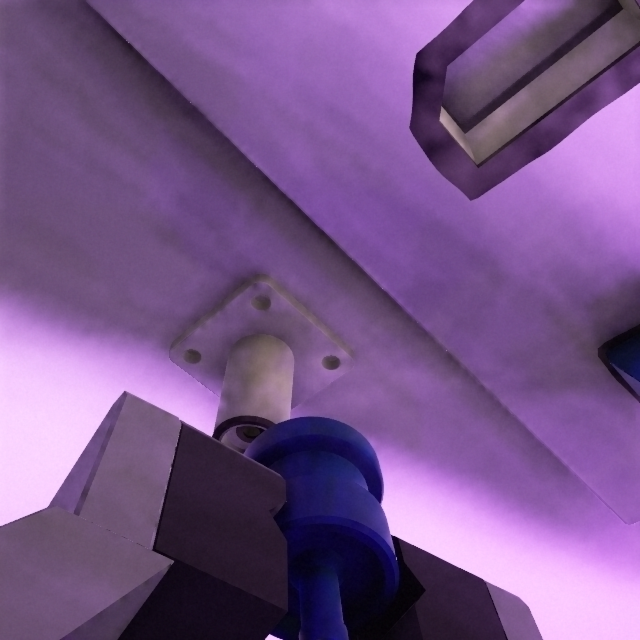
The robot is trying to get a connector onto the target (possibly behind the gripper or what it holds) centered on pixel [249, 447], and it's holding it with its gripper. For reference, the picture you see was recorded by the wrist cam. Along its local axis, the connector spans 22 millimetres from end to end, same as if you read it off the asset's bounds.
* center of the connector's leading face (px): (308, 476)
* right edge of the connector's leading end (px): (379, 479)
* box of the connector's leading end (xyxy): [237, 413, 379, 534]
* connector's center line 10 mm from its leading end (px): (315, 545)
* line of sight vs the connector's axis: 34°
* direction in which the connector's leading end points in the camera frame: [-0.07, -0.37, 0.93]
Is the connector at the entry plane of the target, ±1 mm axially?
no
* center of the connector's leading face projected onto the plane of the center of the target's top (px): (311, 419)
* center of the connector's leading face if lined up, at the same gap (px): (241, 504)
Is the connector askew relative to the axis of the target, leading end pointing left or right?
left
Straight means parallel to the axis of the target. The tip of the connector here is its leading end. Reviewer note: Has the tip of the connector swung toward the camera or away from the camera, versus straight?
The tip has swung 15° away from the camera.
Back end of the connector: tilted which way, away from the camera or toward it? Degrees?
Toward the camera, 15°
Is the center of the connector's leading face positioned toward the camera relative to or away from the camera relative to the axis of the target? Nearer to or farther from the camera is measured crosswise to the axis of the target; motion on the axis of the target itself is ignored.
toward
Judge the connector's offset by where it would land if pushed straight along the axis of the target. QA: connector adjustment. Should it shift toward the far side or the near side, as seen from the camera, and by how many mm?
Far side, 4.9 mm
